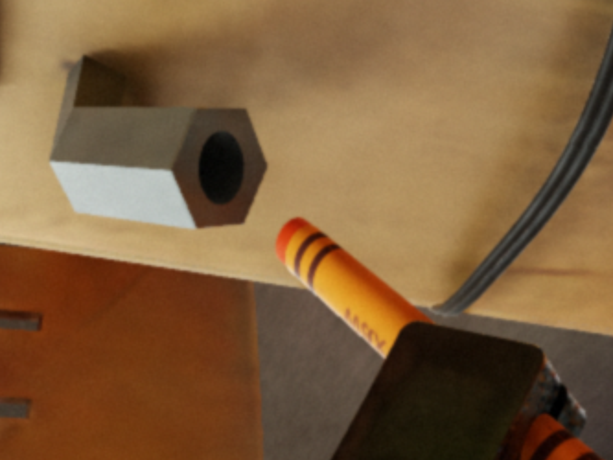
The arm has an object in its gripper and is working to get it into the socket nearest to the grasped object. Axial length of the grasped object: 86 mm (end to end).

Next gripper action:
Tilt the object's rear end 20° toward the top of the picture and 14° to the far side, pivoting on its leading end. Move the object 10.5 mm toward the top of the picture and 15.2 mm to the near side. Then slide it straight in.
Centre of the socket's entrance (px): (221, 168)
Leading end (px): (290, 238)
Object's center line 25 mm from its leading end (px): (370, 306)
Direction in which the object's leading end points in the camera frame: [-0.41, -0.51, 0.76]
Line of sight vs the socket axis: 44°
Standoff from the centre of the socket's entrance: 3.3 mm
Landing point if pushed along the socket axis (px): (277, 236)
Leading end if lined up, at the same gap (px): (235, 169)
